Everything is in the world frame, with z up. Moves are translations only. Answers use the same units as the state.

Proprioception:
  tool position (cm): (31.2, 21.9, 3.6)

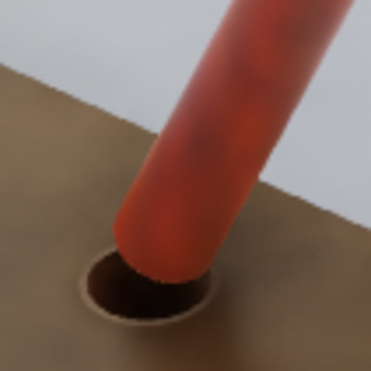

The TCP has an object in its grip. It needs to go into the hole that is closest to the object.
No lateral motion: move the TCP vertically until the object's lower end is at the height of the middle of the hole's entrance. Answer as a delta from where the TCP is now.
(0.0, 0.0, -0.2)
